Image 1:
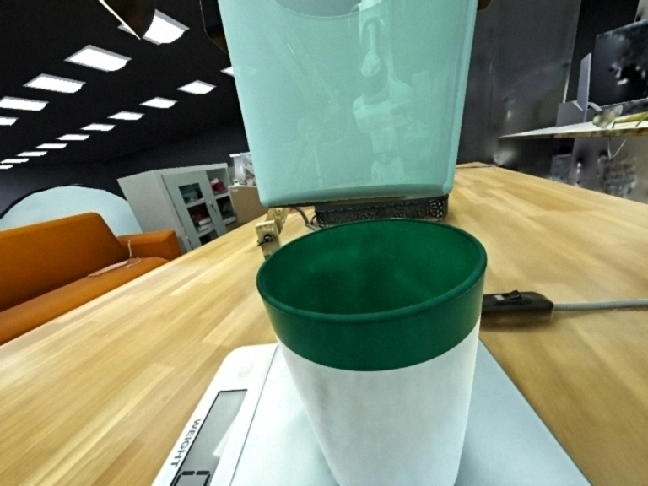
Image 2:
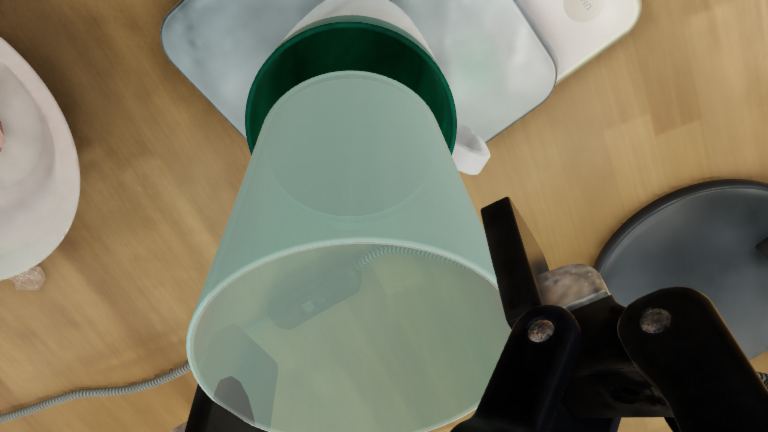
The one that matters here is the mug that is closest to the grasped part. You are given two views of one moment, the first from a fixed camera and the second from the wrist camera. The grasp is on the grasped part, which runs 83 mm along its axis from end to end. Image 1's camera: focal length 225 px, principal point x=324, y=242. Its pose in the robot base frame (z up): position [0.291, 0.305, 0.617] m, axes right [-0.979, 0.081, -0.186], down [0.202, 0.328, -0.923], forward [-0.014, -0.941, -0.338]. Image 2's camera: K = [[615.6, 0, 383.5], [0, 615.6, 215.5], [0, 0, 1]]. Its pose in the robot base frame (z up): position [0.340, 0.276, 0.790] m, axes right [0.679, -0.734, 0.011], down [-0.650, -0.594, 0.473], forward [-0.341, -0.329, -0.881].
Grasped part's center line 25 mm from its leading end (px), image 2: x=352, y=198
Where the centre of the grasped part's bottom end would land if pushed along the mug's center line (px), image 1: x=358, y=248
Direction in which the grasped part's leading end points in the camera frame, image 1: [0.06, 0.99, 0.14]
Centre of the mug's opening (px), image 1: x=359, y=248
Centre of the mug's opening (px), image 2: x=351, y=131
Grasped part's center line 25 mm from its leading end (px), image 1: x=348, y=123
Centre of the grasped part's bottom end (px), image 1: x=351, y=202
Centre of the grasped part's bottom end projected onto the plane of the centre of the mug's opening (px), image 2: x=352, y=130
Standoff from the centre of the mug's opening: 16.9 mm
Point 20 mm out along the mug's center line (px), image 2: x=349, y=153
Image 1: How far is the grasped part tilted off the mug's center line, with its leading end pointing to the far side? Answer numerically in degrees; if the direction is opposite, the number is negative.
-13
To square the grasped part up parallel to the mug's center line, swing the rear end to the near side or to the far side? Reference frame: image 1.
Near side
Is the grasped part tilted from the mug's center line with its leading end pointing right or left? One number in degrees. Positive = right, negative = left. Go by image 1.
-6
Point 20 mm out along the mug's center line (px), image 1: x=351, y=193
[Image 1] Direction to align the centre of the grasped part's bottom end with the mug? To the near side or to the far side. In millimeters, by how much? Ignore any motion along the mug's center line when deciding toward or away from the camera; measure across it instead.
0.2 mm to the near side
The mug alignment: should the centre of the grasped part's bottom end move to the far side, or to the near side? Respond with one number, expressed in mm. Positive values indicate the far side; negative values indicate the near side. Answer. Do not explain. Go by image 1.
-0.2
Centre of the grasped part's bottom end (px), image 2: x=350, y=149
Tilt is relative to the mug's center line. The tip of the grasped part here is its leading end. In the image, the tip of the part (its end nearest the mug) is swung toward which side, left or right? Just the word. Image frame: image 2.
left
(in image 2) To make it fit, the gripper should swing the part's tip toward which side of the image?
Right
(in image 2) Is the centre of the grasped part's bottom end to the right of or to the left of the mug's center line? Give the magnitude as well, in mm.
0.5 mm right
